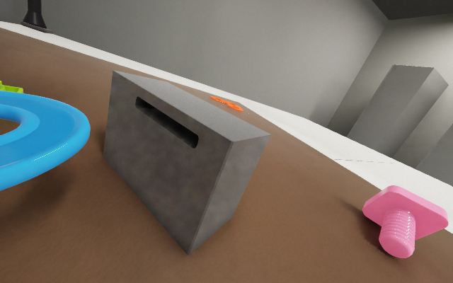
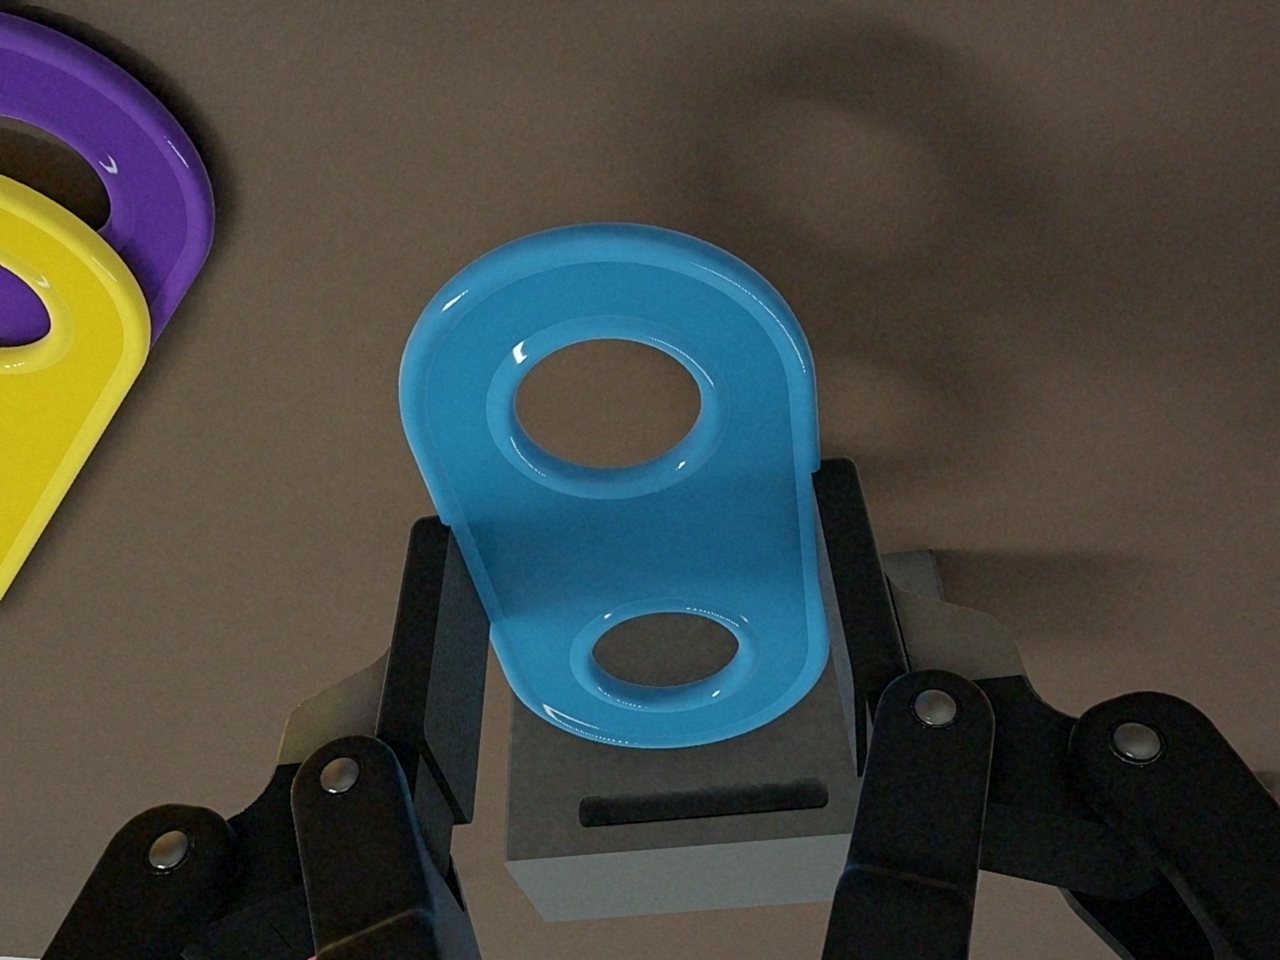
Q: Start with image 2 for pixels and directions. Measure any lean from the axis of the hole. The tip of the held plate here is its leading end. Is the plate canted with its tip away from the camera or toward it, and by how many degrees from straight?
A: Tip toward the camera, 7.1°
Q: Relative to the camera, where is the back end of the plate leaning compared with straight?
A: Away from the camera
